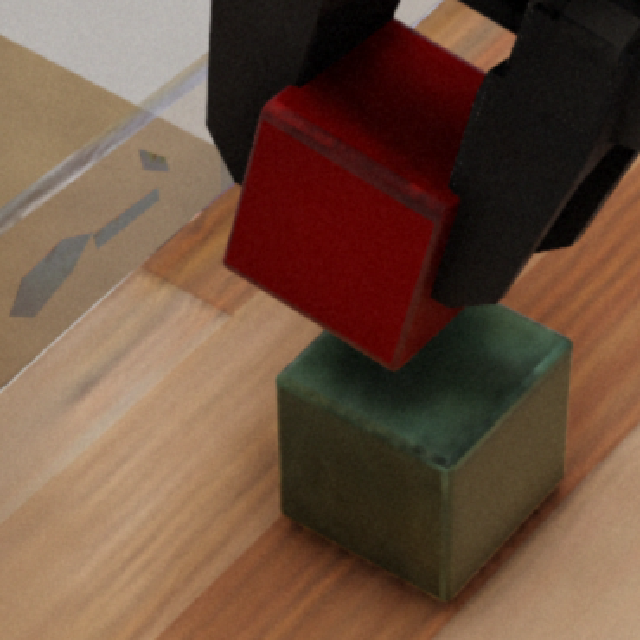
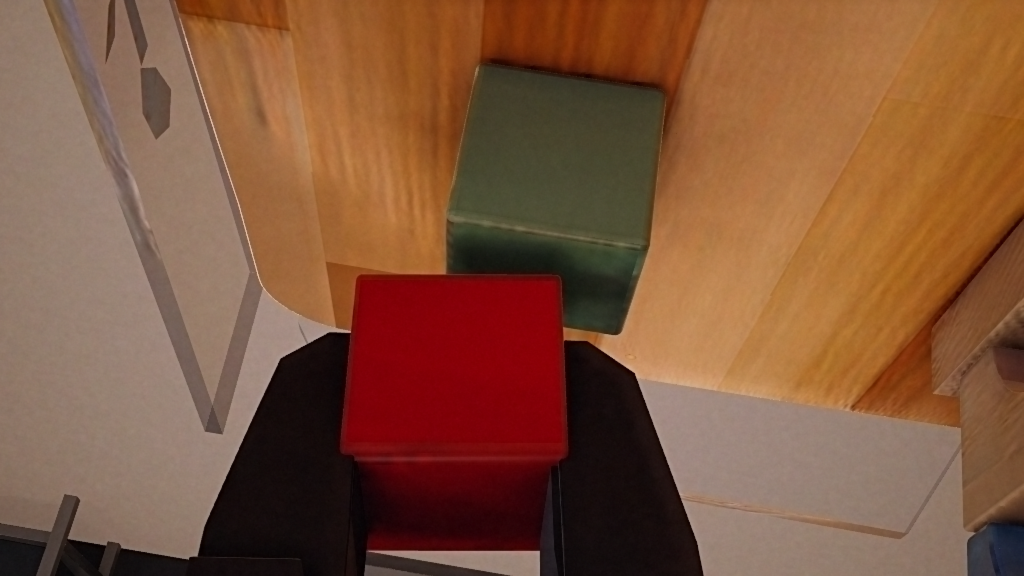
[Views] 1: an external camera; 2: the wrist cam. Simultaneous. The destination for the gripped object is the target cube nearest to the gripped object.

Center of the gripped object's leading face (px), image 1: [365, 269]
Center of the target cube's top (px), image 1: [425, 356]
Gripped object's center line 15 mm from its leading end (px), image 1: [389, 187]
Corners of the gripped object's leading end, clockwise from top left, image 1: [218, 270], [340, 167], [508, 269], [392, 378]
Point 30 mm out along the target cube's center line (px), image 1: [428, 196]
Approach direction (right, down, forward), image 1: [-0.06, 0.70, 0.71]
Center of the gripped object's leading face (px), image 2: [460, 330]
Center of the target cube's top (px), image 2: [539, 282]
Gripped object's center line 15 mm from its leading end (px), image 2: [458, 418]
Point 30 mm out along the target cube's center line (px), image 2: [509, 468]
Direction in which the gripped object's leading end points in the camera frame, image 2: [-0.01, -0.81, 0.59]
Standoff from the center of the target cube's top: 10.3 mm
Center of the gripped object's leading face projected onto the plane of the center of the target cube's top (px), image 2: [472, 270]
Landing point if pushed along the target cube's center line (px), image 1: [365, 323]
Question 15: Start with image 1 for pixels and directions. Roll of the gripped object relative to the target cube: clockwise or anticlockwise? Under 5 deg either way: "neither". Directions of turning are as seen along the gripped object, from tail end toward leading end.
neither
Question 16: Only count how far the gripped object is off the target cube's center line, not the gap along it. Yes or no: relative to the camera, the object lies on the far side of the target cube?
Yes
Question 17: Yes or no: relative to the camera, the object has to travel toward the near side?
Yes
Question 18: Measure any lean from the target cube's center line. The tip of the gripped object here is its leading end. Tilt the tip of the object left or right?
Right
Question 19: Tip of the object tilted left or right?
Left
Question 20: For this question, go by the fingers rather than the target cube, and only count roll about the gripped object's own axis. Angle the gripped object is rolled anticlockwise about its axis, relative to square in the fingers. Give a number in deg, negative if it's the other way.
1
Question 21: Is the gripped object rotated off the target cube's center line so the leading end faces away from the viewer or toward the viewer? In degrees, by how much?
2 deg toward
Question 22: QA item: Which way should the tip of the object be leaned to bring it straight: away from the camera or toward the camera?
The tip should be leaned 2° away from the camera.
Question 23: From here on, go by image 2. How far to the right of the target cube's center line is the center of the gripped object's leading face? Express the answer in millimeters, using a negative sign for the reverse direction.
-10.4
